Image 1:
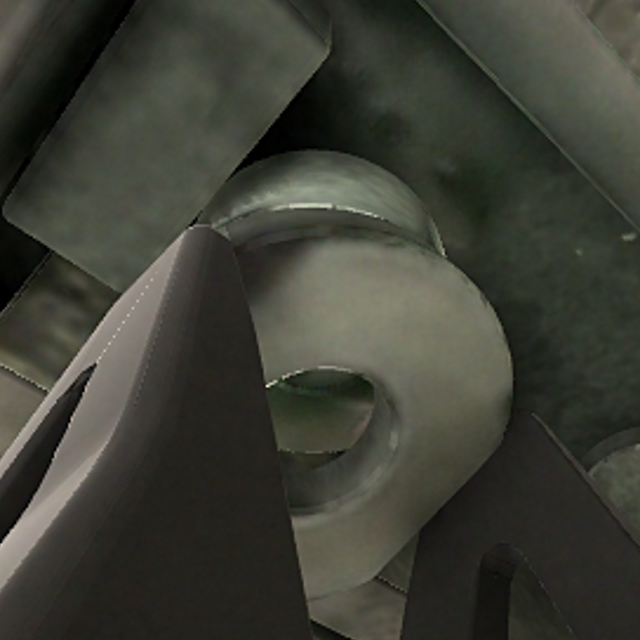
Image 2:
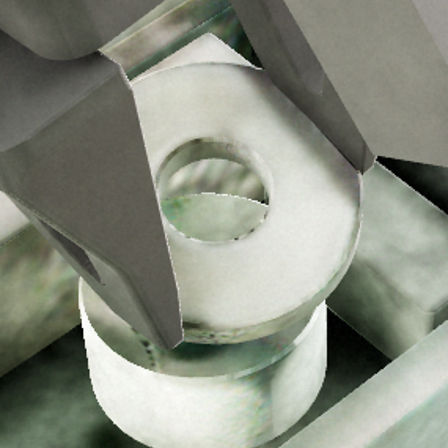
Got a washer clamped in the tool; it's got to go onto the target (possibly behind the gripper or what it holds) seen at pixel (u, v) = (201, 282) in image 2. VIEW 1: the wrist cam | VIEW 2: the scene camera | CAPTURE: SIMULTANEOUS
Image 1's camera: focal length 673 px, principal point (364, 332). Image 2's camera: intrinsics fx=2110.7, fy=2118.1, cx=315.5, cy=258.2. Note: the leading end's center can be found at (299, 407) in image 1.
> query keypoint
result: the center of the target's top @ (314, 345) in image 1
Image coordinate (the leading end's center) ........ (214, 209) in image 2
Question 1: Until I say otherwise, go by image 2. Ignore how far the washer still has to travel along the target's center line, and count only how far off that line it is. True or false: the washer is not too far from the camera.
False

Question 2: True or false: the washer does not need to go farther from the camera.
True

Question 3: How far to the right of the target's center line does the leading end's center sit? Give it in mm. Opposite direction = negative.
3.1

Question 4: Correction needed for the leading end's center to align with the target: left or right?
left

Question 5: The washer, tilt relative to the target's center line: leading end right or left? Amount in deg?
left, 2 degrees

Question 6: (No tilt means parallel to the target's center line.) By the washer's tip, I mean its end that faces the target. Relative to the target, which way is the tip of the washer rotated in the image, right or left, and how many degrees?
Left, 2 degrees

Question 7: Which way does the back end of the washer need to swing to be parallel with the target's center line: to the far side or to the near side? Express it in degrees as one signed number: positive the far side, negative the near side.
16

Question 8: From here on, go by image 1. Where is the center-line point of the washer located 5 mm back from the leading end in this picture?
(309, 433)

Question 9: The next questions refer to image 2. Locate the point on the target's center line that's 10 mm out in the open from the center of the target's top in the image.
(197, 241)

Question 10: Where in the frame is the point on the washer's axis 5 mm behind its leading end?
(214, 195)

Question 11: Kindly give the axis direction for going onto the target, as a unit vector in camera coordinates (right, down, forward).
[0.02, 0.66, 0.75]

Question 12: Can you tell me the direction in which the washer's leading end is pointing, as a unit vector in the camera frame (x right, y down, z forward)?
[-0.05, 0.43, 0.90]

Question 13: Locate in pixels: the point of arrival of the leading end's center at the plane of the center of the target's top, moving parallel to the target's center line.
(219, 278)

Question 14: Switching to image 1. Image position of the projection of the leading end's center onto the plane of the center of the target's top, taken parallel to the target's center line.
(304, 327)
